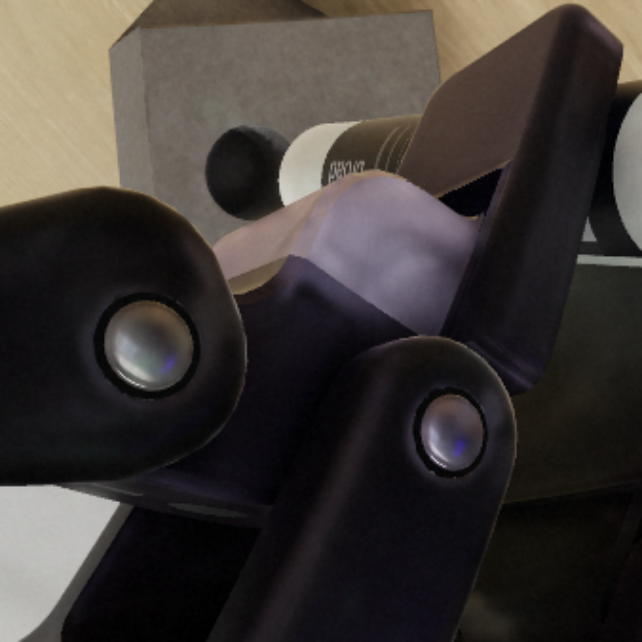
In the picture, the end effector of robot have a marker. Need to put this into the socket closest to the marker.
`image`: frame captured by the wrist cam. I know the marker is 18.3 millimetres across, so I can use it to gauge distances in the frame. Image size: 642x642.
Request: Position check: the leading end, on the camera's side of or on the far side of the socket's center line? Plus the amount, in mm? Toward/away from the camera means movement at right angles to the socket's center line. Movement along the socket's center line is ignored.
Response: 0 mm
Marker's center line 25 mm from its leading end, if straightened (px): (401, 181)

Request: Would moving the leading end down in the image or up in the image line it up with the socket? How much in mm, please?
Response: 1 mm up
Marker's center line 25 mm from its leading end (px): (402, 181)
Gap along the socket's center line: 43 mm
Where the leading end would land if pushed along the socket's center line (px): (255, 178)
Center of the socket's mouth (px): (253, 172)

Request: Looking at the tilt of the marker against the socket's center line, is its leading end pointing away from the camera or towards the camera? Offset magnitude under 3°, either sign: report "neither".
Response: neither
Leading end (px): (333, 180)
